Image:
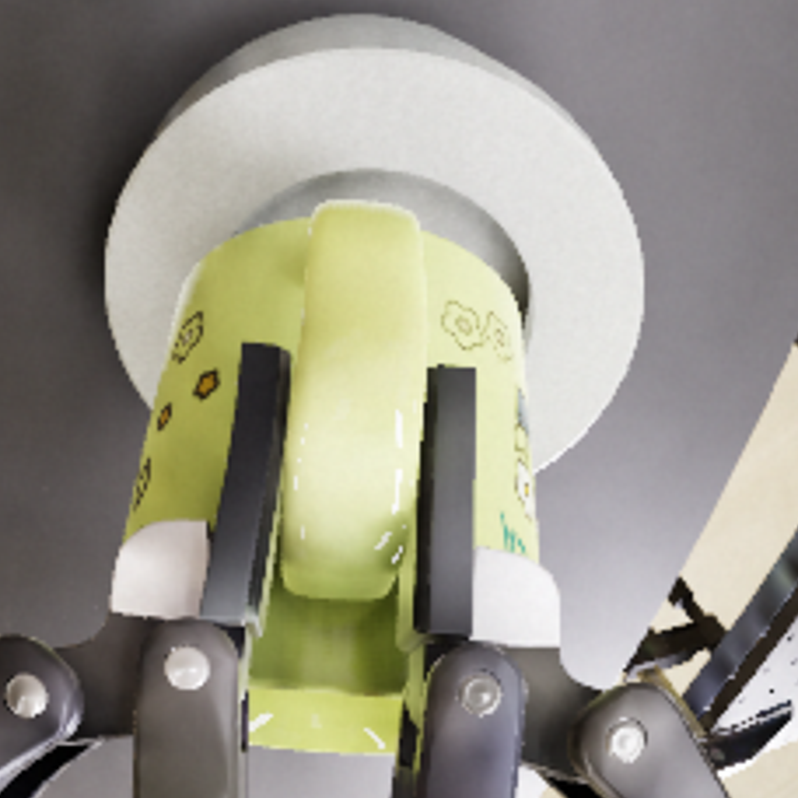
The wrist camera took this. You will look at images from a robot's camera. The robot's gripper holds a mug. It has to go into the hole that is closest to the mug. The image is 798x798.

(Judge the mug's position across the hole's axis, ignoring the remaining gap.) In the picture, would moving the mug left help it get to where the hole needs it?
No
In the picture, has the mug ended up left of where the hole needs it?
Yes
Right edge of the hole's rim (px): [532, 335]
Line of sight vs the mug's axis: 55.0°
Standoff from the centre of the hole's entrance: 0.0178 m
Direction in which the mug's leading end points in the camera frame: [0.04, -0.74, 0.68]
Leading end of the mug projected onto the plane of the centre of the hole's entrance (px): [352, 292]
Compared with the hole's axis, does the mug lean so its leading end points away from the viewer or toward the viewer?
Toward
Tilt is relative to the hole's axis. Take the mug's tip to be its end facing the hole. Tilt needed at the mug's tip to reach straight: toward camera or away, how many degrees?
Away, 22.3°
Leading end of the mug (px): [348, 329]
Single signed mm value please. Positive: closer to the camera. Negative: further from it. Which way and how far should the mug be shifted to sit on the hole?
-8.3
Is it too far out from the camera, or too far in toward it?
Too far in toward the camera, 8.3 mm.
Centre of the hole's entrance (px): [371, 321]
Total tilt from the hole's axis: 22.4°
